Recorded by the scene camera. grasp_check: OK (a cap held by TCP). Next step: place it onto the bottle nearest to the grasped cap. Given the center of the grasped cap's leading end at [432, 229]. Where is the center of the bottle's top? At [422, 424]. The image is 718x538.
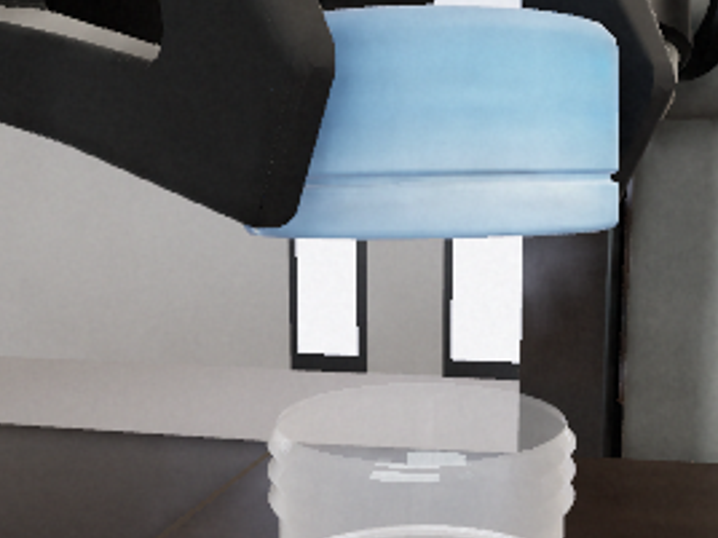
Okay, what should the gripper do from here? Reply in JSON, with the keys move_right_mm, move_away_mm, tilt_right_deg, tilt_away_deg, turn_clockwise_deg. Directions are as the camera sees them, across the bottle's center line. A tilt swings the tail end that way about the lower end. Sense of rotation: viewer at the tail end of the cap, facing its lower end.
{"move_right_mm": -0.8, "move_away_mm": 1.8, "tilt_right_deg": 2, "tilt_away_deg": -2, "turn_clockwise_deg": 0}

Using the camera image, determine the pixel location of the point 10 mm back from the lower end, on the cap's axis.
[429, 107]

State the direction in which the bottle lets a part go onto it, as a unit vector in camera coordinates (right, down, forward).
[-0.01, 0.98, 0.18]

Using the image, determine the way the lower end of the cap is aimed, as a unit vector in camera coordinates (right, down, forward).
[0.02, 0.99, 0.14]

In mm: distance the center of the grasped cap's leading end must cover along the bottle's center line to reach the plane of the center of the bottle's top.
17.3 mm

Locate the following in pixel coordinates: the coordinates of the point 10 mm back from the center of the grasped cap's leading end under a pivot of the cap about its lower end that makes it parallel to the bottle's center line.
[433, 106]
